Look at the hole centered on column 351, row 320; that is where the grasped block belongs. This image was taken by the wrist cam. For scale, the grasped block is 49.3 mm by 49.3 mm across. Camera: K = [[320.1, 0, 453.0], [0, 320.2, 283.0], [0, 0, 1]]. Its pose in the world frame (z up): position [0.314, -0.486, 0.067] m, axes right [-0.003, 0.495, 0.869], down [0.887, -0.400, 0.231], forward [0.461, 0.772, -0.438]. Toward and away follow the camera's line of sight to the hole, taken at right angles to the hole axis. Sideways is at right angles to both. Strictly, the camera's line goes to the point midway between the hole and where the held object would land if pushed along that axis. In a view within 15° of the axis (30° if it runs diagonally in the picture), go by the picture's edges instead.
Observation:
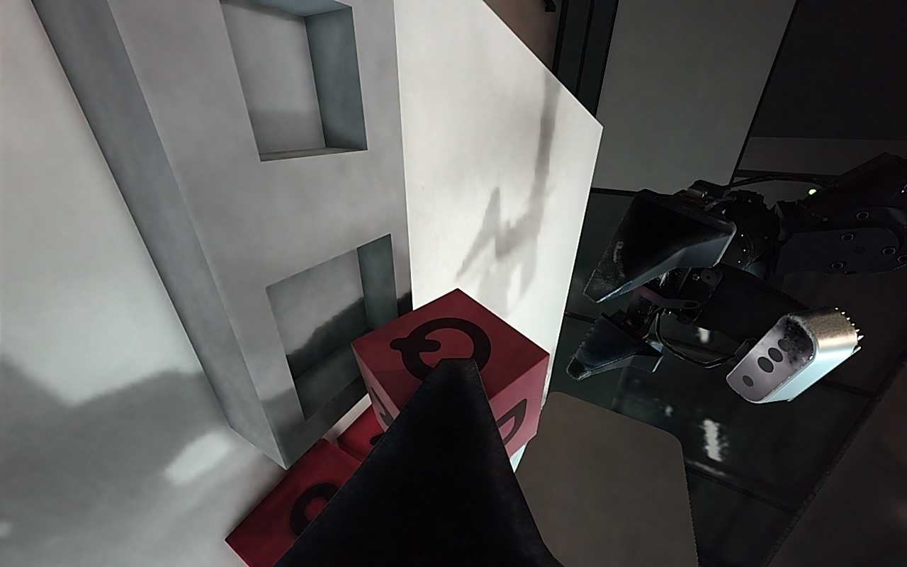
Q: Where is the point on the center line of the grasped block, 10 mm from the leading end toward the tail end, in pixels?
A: (429, 368)
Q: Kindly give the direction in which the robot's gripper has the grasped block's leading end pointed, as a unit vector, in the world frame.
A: [-0.08, 0.38, -0.92]
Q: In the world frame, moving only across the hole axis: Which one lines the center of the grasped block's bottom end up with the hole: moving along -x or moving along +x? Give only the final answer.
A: -x
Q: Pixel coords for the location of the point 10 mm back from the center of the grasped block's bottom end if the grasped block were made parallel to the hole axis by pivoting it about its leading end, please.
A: (435, 362)
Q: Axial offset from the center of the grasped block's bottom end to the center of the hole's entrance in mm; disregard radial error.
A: 11.1 mm
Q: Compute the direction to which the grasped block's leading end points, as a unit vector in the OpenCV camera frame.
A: [-0.61, -0.44, 0.66]
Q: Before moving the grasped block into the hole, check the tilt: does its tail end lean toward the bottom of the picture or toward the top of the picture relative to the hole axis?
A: Down
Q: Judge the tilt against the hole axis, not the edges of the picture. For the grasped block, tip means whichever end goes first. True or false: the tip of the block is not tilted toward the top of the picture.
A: False
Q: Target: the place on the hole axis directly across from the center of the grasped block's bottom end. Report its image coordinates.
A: (374, 329)
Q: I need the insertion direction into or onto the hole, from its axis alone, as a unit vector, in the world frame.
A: [0.00, 0.00, -1.00]
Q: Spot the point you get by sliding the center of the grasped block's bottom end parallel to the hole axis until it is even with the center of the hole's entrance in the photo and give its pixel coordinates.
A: (396, 346)
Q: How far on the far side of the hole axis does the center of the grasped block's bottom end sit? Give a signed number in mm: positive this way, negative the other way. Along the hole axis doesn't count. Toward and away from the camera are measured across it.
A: 35.2
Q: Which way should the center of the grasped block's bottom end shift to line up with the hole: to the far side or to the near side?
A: Near side
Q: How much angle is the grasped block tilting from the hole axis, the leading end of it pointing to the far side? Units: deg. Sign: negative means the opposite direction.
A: 12.9
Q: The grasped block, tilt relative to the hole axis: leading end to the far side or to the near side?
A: Far side
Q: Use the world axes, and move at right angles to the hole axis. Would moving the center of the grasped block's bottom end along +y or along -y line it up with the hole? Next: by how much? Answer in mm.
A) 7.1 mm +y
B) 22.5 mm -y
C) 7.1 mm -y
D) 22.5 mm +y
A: B
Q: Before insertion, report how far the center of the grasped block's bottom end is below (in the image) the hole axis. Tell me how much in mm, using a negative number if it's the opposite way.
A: 2.8
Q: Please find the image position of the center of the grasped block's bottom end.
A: (416, 354)
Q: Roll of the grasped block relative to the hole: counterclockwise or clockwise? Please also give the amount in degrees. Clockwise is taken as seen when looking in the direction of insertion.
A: Counterclockwise, 8.7°
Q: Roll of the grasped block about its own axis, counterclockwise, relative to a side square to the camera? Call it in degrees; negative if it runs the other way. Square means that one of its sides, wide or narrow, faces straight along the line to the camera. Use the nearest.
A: -21.1
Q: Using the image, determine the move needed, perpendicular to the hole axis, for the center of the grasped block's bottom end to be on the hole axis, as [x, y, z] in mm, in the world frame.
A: [-27.2, -22.5, 0.0]
